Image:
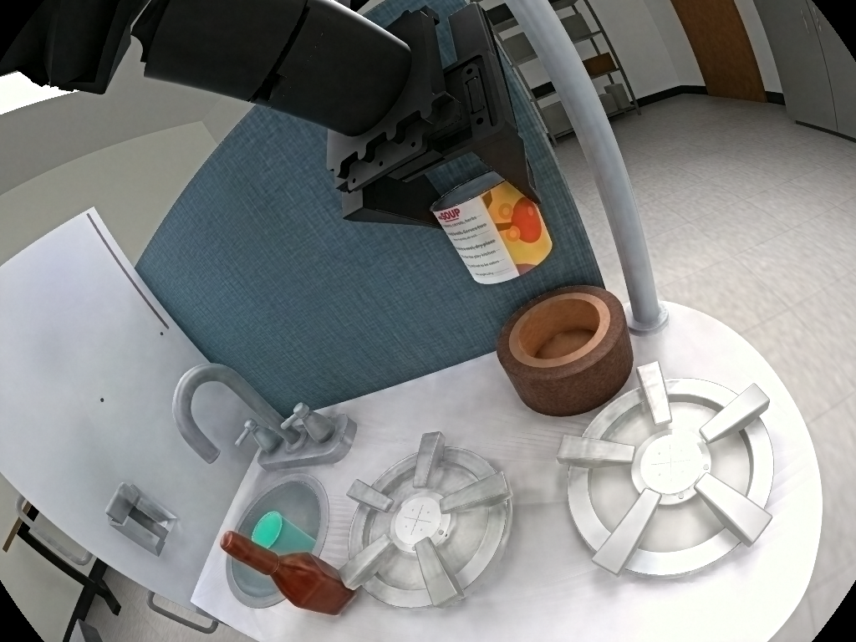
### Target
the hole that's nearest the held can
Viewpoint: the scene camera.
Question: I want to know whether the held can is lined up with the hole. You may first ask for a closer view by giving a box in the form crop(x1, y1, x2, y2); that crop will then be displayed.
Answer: crop(410, 150, 680, 420)
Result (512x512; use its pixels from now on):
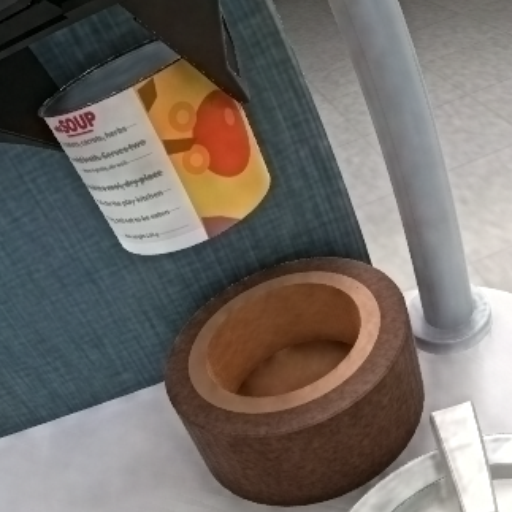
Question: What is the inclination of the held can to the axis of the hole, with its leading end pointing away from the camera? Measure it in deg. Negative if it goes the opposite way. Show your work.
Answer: If it were straight, the held can would be seen about 65° from end-on
It's seen about 67° from end-on
Its tail end leans 67 - 65 = 2° further from the camera, so its leading end points nearer to the camera
Answer: -2
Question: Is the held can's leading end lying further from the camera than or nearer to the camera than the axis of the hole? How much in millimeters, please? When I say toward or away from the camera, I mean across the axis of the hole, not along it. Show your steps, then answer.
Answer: Leading end at (193, 205), hole at (281, 335)
Gap along the axis ≈ 64.2 mm
Pushed straight in, it lands at (254, 337)
Its miss has a component of 9.0 px further from the camera
Scale that way ≈ 1.52 px/mm
Offset = 9.0 / 1.52 = 5.9 mm
Answer: 5.9 mm further
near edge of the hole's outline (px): (304, 387)
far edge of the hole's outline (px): (262, 293)
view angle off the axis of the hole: 52°
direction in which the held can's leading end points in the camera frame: [0.50, 0.75, 0.43]
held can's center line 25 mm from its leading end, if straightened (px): (163, 145)
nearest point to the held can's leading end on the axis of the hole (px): (223, 199)
